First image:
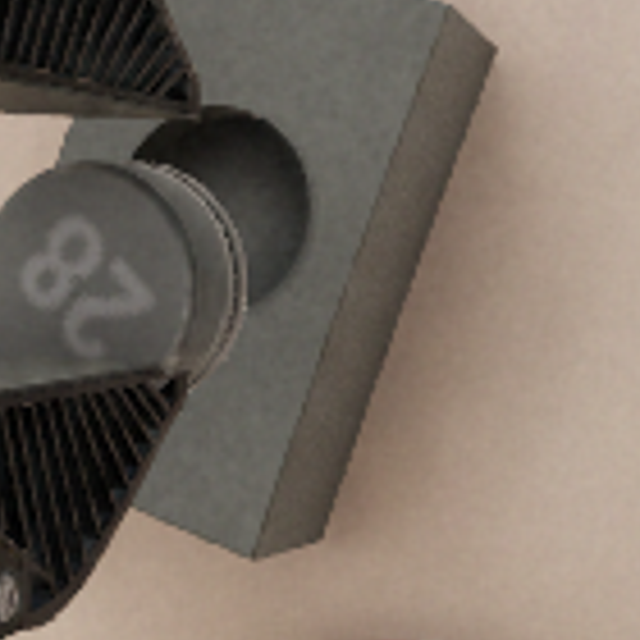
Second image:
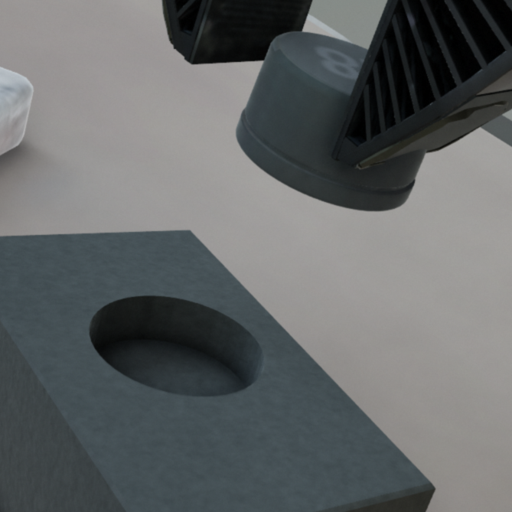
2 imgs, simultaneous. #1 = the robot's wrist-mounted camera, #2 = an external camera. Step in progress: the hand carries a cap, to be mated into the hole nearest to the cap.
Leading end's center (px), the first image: [136, 283]
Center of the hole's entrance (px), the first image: [210, 210]
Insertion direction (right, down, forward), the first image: [0.09, 0.08, 0.99]
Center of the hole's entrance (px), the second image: [178, 343]
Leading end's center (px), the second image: [322, 163]
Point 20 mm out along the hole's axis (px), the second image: [204, 248]
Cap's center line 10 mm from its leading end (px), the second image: [344, 110]
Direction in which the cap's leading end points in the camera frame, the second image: [-0.37, 0.81, 0.46]
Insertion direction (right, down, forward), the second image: [-0.30, 0.84, 0.44]
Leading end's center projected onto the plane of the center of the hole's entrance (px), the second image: [257, 368]
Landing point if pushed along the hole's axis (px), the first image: [251, 298]
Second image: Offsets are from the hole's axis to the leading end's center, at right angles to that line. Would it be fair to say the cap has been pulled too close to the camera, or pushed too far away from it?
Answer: pulled
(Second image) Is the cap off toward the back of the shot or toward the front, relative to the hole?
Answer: Toward the front
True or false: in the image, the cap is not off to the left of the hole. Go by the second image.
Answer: True
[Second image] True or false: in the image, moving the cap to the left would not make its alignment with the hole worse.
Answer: True
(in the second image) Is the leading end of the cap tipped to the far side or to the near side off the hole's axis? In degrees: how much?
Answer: 1 degree to the far side
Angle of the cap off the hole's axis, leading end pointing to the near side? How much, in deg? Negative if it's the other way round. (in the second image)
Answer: -1
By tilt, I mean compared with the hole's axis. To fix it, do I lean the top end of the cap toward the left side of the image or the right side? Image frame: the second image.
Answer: Left side
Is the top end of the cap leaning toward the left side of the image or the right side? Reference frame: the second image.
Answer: Right side
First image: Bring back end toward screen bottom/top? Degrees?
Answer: Toward screen top, 4°
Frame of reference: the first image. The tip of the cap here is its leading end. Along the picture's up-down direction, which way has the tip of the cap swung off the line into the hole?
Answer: Upward
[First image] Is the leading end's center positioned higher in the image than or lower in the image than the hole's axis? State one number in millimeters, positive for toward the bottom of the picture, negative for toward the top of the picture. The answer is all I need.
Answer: 12.0
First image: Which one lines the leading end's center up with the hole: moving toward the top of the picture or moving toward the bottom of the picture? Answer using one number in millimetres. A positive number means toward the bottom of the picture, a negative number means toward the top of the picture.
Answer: -12.0
